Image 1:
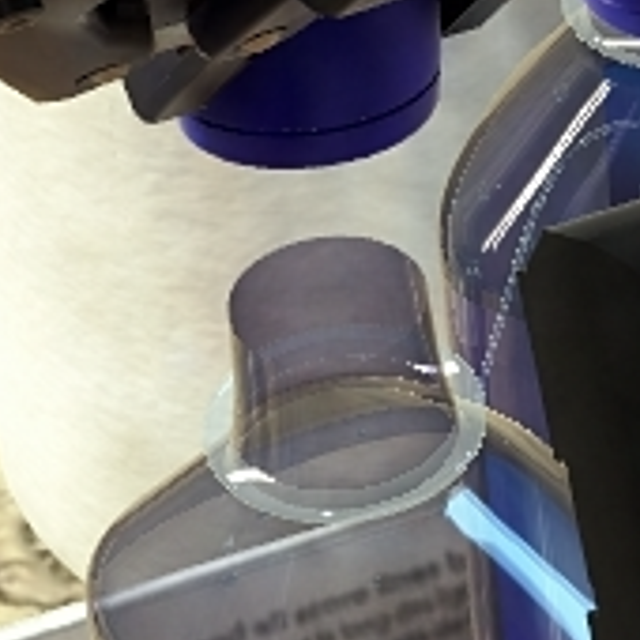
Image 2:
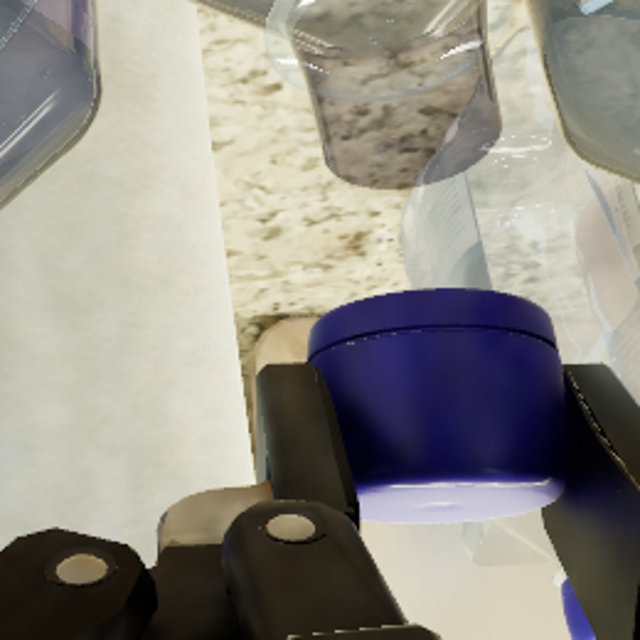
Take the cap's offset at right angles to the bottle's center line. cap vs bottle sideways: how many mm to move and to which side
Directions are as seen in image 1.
0.7 mm, left
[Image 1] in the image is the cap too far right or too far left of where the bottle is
too far right
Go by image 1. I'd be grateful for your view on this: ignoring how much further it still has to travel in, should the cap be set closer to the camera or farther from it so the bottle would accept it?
closer
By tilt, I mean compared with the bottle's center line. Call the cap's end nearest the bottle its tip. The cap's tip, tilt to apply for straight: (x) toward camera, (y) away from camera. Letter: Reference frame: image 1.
y
